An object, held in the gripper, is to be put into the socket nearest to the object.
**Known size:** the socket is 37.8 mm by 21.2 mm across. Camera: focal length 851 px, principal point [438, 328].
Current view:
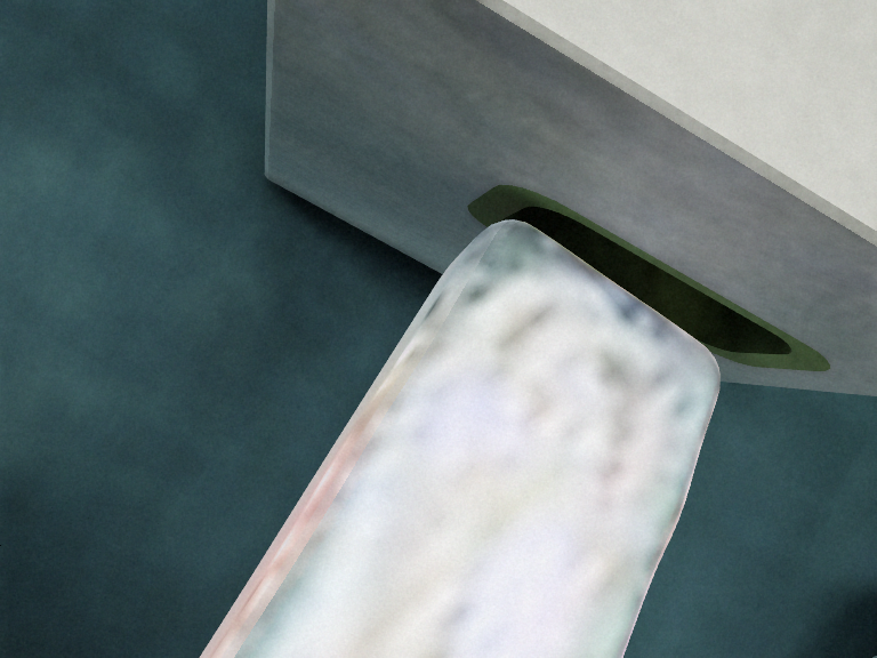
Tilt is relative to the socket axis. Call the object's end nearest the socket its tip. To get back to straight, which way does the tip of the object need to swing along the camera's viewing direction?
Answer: Toward the camera
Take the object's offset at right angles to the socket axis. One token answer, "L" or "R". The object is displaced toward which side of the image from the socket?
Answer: L
